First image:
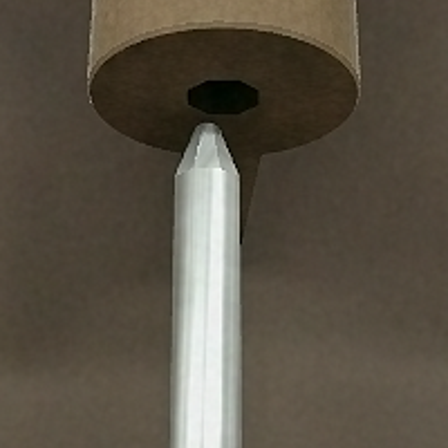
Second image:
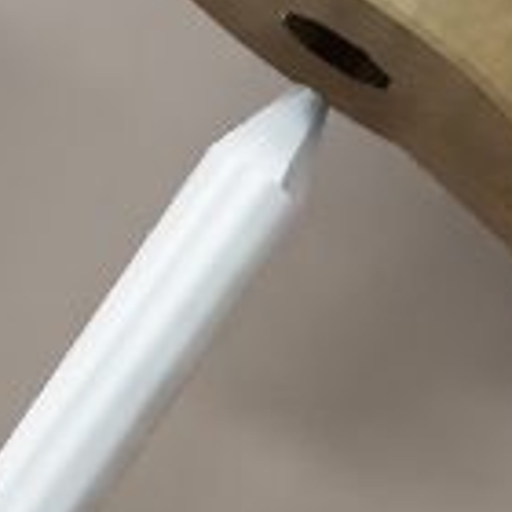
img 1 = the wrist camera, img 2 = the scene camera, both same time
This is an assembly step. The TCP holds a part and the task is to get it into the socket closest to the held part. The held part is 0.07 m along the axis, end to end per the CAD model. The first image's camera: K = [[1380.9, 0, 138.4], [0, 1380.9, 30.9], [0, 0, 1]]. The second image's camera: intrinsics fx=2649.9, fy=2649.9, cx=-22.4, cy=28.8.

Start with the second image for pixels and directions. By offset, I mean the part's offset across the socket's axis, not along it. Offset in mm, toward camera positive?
-2.8 mm
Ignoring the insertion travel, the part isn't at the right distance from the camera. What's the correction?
Bring it closer to the camera.
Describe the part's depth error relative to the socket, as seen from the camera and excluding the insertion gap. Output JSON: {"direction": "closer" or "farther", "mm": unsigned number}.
{"direction": "farther", "mm": 2.8}
